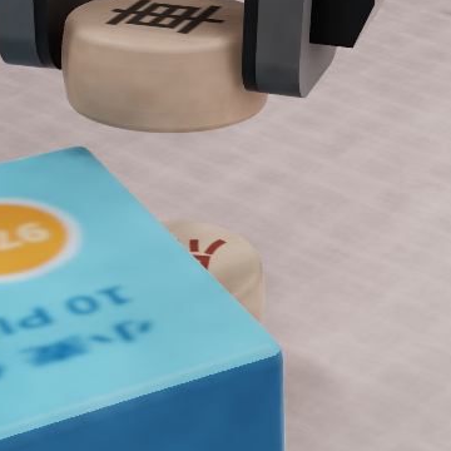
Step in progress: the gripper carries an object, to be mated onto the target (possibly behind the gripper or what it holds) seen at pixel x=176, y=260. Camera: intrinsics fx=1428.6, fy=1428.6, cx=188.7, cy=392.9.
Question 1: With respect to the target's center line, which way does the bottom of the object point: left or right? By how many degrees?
0°

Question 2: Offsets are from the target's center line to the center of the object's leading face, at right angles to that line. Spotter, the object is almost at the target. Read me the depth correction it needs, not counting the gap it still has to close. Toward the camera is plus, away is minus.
-12.8 mm

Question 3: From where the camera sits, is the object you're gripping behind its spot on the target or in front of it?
In front

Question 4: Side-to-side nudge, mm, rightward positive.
1.3 mm

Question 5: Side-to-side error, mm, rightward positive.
-1.3 mm

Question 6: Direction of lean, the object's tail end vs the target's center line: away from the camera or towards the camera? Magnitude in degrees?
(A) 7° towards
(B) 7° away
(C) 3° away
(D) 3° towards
B
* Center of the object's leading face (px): x=167, y=102
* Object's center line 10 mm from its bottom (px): x=167, y=20
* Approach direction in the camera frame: [-0.01, 0.80, 0.59]
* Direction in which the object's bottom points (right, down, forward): [-0.01, 0.87, 0.50]
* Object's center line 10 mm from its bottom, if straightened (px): x=167, y=23
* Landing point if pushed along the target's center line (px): x=167, y=309
